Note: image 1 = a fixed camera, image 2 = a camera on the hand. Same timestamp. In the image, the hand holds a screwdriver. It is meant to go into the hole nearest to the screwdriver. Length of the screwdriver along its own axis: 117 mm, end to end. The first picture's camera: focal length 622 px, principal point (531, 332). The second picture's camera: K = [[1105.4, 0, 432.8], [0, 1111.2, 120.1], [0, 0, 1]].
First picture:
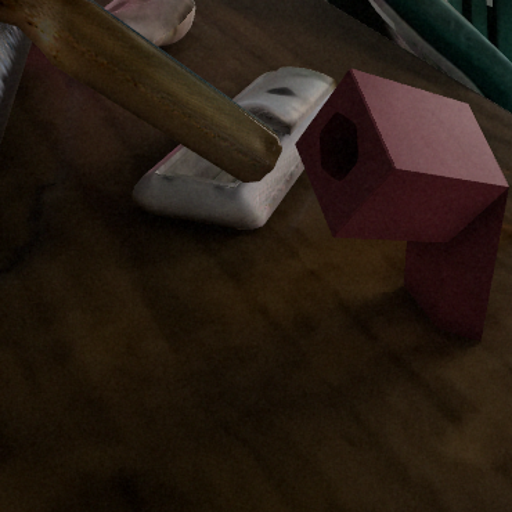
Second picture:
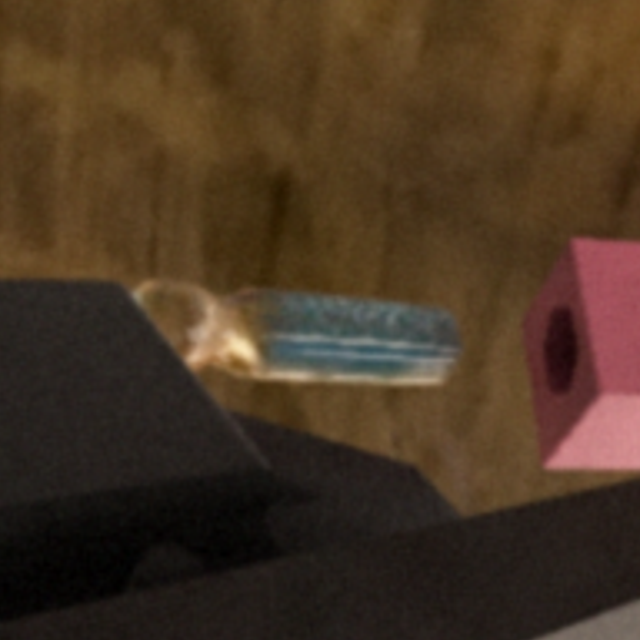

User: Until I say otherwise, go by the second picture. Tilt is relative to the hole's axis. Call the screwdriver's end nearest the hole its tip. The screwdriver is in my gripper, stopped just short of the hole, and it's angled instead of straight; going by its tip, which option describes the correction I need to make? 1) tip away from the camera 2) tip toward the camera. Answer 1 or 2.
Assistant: 2
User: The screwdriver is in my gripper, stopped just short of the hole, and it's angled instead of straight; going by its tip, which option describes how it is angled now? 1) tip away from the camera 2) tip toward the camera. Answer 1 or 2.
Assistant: 1
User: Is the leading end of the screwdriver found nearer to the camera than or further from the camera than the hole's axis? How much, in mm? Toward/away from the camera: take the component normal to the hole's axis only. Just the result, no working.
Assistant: further, 6.1 mm
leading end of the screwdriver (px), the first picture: (269, 163)
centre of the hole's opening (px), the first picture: (338, 147)
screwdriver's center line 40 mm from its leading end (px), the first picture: (59, 23)
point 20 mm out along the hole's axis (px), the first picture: (257, 132)
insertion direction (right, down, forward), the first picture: [0.60, -0.08, 0.79]
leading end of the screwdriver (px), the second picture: (445, 345)
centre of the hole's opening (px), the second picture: (560, 350)
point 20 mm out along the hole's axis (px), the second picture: (441, 345)
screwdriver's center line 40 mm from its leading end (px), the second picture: (237, 331)
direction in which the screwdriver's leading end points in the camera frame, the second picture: [0.74, 0.18, 0.64]
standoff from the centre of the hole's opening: 17.7 mm
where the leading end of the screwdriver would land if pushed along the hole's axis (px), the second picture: (547, 350)
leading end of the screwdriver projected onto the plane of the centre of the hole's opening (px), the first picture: (340, 173)
